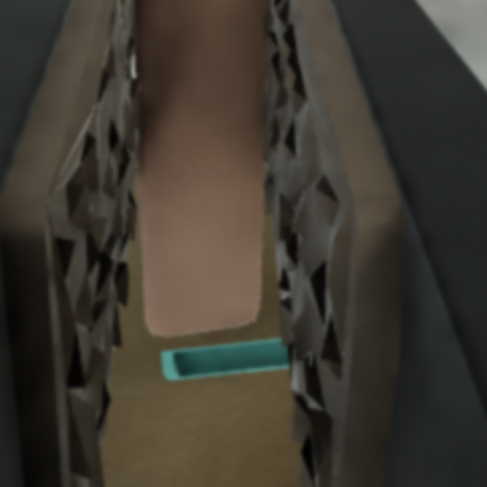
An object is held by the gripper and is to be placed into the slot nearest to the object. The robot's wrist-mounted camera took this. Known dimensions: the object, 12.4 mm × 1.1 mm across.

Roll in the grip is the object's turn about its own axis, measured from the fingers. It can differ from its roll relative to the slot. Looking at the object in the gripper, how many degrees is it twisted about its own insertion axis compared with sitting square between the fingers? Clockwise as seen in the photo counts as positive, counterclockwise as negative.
-11°

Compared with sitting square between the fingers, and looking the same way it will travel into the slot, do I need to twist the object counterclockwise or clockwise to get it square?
clockwise

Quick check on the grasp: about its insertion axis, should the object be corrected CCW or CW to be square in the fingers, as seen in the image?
CW

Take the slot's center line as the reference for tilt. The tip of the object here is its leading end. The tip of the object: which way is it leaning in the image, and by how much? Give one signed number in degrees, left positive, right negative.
11°

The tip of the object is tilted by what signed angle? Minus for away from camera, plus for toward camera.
+3°

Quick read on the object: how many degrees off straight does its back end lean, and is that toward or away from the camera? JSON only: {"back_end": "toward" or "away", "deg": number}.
{"back_end": "away", "deg": 3}

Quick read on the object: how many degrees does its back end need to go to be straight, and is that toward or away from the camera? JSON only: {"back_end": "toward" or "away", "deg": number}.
{"back_end": "toward", "deg": 3}

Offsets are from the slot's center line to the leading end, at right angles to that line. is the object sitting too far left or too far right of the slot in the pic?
too far left

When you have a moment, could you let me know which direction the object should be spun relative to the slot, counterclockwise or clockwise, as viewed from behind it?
Clockwise

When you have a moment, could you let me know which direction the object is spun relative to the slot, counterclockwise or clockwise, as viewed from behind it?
Counterclockwise

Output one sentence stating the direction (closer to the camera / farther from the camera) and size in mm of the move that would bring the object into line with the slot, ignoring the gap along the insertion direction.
Move it 4.5 mm farther from the camera.

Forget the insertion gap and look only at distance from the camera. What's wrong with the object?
Too close to the camera.

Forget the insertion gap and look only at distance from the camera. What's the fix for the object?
Move it away from the camera.
